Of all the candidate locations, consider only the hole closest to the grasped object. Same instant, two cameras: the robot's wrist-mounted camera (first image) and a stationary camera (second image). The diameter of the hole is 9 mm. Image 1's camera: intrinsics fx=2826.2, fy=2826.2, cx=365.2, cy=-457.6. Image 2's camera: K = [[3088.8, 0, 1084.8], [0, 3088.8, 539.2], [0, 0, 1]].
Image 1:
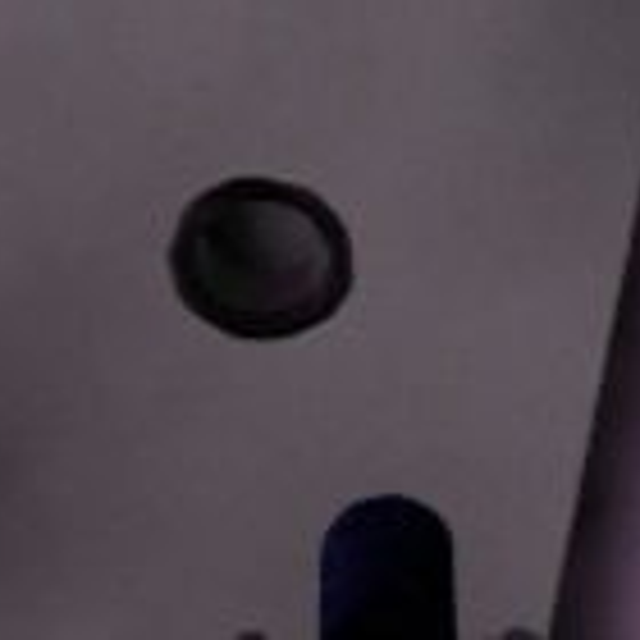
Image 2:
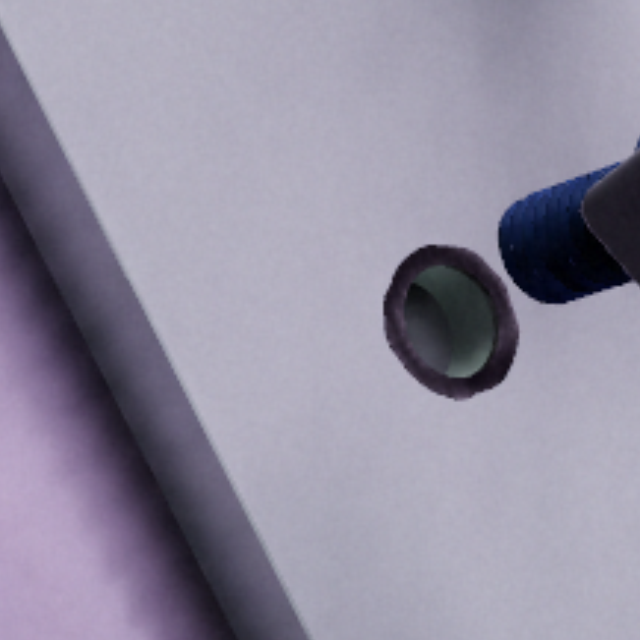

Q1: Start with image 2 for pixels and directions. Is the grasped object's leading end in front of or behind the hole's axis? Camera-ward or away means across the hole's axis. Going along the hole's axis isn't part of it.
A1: in front
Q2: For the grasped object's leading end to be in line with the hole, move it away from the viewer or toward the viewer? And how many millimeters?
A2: away, 9.5 mm
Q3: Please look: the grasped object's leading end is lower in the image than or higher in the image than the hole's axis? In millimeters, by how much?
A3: higher, 2.9 mm
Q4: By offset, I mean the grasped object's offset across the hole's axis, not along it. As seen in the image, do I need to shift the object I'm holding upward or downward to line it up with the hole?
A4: downward
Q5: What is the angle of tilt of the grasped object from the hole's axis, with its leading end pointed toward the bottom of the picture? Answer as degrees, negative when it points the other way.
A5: 0
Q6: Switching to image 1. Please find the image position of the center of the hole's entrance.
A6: [261, 260]
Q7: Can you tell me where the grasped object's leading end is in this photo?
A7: [387, 548]
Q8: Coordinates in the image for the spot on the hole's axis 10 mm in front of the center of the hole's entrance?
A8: [256, 339]
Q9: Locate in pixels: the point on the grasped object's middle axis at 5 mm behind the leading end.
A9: [387, 600]
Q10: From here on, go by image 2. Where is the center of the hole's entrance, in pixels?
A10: [452, 321]
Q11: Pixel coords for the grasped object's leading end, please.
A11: [543, 250]
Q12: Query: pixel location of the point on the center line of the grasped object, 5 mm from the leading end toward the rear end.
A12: [587, 235]
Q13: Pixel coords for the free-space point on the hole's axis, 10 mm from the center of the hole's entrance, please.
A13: [530, 295]
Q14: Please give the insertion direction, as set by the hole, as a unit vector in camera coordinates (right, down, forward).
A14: [-0.73, 0.15, 0.66]
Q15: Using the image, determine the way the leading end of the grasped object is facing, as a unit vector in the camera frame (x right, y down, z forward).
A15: [-0.74, 0.15, 0.65]
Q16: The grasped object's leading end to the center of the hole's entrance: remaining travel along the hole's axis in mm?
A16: 24.5 mm
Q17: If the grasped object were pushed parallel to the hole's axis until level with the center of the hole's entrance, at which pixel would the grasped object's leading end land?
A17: [345, 316]
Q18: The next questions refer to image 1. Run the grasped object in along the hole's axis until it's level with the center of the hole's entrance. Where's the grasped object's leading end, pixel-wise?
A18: [382, 331]
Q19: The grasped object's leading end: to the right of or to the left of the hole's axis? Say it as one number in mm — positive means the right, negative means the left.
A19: 8.4
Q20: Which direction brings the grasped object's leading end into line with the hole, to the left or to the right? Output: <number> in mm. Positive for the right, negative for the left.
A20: -8.4
